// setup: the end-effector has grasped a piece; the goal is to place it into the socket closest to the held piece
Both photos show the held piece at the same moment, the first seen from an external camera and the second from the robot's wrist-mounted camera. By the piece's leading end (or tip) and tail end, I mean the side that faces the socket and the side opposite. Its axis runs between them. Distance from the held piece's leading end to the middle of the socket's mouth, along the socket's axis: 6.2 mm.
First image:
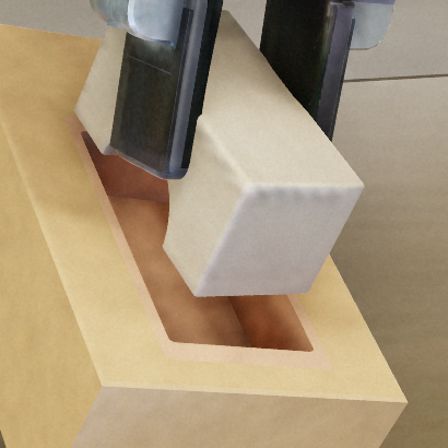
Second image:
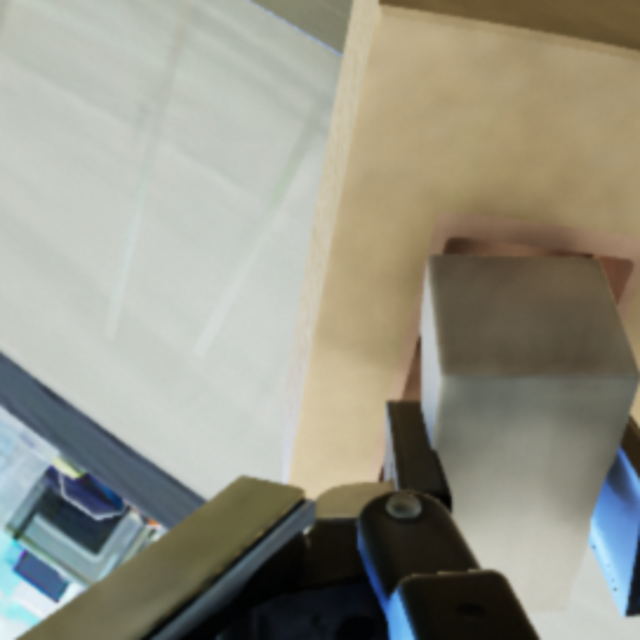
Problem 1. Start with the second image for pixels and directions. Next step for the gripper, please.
Tilt the piece's tail end 2° farther from the camera, pivoting on its leading end. Roll it 8° clockwise, as seen from its tail end. Move the piece 5.1 mm farther from the camera. Then push it straight in.

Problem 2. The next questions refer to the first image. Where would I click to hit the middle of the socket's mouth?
[193, 237]

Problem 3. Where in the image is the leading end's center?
[187, 200]

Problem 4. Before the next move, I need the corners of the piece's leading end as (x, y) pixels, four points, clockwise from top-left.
[70, 111], [181, 115], [309, 295], [193, 298]

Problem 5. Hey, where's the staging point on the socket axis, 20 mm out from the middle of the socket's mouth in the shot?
[230, 166]

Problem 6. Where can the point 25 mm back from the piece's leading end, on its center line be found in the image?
[231, 106]

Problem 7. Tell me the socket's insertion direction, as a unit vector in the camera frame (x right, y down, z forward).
[-0.38, 0.73, 0.57]

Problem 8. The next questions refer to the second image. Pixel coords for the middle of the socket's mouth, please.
[495, 384]

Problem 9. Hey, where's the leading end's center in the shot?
[492, 390]

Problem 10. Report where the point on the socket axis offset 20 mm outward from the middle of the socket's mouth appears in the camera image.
[509, 465]

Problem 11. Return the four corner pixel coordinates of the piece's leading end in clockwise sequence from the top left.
[426, 252], [601, 256], [542, 497], [401, 498]

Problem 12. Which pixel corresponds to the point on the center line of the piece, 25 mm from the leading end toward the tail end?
[510, 495]

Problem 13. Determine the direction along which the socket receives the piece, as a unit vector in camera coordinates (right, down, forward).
[-0.05, -0.65, 0.76]

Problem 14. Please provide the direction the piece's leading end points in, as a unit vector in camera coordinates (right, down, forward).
[-0.05, -0.62, 0.78]

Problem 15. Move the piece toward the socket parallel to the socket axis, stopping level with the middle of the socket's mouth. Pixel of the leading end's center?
[488, 366]

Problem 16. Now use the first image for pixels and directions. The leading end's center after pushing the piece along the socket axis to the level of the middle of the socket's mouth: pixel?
[176, 222]
